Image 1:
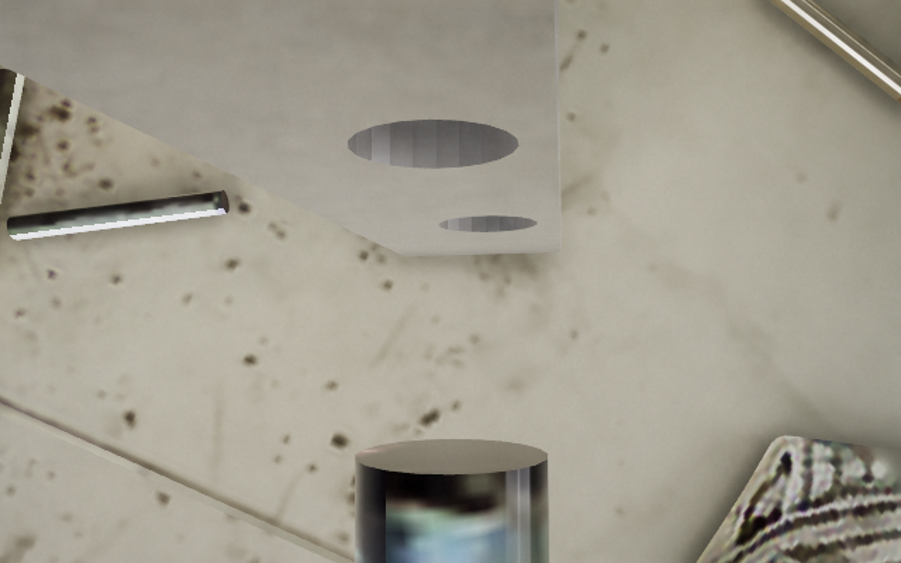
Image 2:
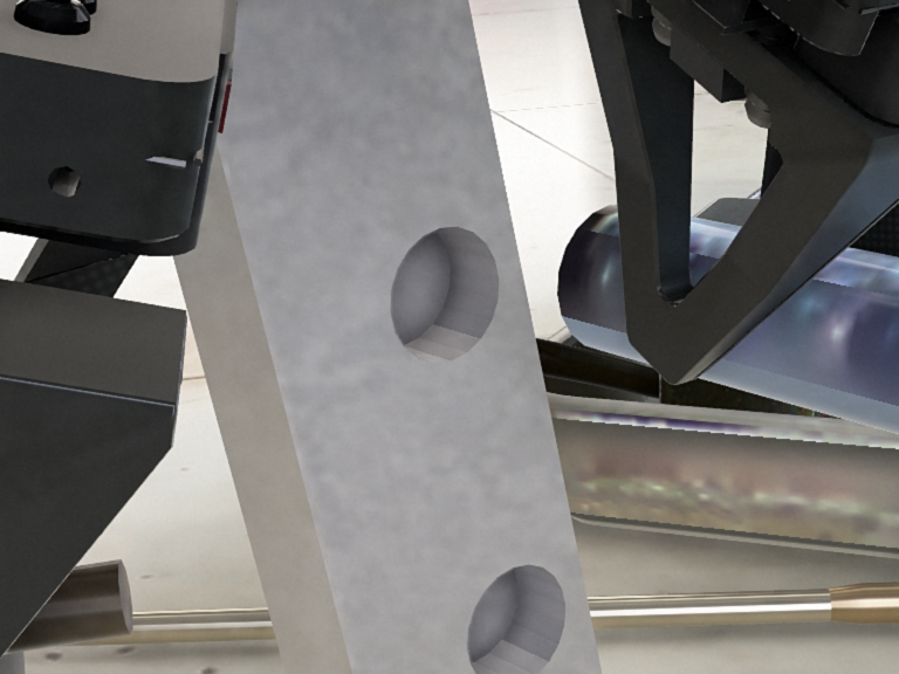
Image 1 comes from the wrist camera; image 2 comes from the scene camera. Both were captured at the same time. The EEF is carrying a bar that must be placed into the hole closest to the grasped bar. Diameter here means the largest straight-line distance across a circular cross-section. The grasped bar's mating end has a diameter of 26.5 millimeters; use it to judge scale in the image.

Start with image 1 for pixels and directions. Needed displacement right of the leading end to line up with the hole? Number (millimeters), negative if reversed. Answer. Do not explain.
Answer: -2.3
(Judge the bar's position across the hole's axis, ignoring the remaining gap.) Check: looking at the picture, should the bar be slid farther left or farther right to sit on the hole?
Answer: Farther left
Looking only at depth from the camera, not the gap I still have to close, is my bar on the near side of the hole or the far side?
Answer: It's on the near side.
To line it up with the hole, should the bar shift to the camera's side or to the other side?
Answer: the other side
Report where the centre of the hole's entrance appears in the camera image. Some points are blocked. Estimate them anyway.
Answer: (433, 147)
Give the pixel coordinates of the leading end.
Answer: (451, 454)
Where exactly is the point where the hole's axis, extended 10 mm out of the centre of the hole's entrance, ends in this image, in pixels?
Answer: (433, 208)
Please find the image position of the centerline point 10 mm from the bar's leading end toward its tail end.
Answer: (451, 527)
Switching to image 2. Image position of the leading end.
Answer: (613, 277)
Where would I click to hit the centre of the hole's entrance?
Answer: (445, 295)
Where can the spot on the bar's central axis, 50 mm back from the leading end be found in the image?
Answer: (823, 327)
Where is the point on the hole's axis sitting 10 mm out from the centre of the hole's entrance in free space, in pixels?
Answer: (477, 304)
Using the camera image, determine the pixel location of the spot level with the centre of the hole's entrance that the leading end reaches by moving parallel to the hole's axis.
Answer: (451, 238)
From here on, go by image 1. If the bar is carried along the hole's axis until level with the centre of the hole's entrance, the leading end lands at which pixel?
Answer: (448, 125)
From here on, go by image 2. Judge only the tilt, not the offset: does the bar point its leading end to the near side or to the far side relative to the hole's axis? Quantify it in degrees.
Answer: 0°
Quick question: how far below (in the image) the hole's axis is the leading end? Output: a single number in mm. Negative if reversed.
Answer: -11.3
